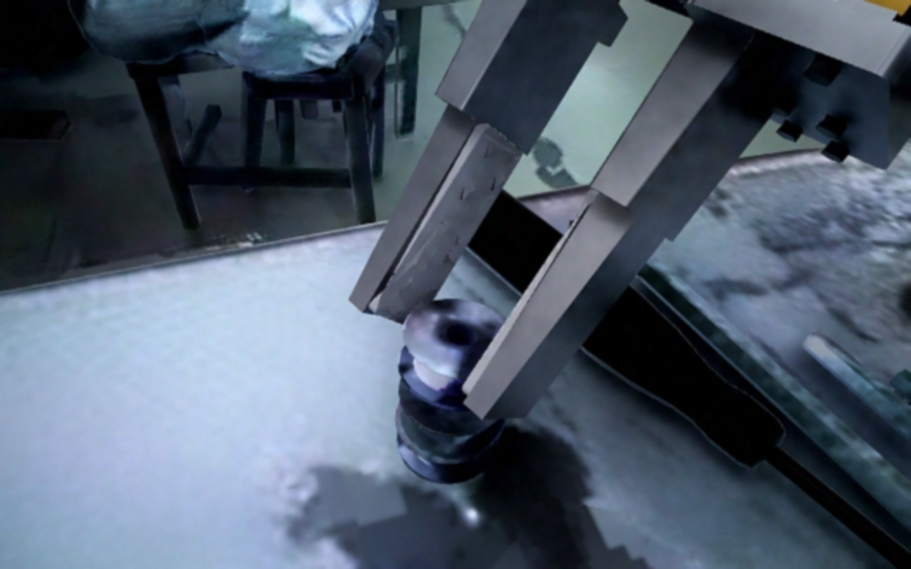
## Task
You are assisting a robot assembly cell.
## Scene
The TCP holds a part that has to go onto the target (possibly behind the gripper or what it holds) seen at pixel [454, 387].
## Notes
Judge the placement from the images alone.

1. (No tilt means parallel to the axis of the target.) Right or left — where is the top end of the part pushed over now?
It is pushed over to the right.

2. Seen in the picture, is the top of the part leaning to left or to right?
right

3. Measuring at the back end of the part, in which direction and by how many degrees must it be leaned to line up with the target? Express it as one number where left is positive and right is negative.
+7.6°

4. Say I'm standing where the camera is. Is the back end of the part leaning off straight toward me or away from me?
Away

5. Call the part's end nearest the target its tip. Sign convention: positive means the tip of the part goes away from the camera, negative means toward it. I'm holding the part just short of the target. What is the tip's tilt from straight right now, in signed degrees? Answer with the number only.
-8.6

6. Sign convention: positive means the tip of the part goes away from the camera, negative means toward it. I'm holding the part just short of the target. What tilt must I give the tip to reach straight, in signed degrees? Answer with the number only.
8.6
